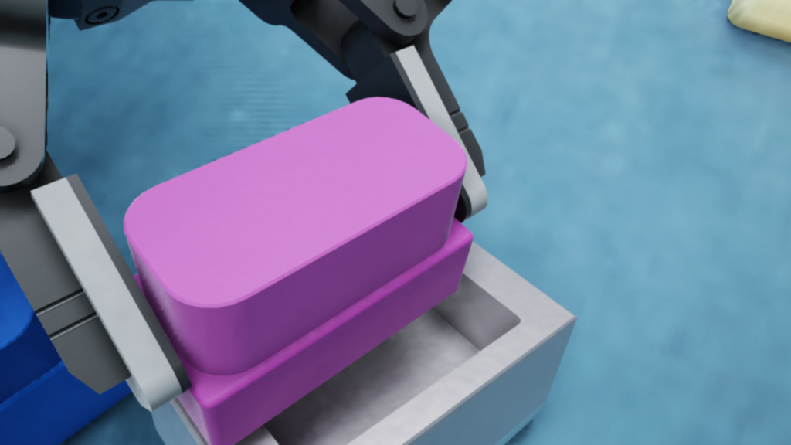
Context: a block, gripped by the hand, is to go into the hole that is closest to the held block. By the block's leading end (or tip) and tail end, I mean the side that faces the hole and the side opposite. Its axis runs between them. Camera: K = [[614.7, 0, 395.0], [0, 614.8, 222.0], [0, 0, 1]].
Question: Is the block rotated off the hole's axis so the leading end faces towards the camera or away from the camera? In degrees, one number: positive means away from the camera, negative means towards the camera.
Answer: +9.0
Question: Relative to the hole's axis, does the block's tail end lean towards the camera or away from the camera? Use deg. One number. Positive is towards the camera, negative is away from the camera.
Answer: +9.0
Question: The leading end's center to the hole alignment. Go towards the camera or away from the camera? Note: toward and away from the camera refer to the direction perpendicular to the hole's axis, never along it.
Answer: Away
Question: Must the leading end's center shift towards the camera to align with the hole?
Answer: No
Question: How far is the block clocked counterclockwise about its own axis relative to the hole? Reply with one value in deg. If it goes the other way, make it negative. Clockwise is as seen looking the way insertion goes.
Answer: +1.1
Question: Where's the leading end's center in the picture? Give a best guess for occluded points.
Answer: (309, 311)
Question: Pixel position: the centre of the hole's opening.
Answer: (379, 340)
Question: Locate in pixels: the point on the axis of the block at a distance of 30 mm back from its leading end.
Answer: (310, 217)
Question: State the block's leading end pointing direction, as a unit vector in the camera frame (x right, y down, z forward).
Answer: [-0.11, 0.67, 0.73]
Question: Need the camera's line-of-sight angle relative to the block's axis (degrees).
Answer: 34.0°
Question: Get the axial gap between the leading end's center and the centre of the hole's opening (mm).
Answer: 10.1 mm
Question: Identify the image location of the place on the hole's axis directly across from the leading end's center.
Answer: (382, 310)
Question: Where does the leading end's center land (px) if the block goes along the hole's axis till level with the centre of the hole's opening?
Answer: (310, 342)
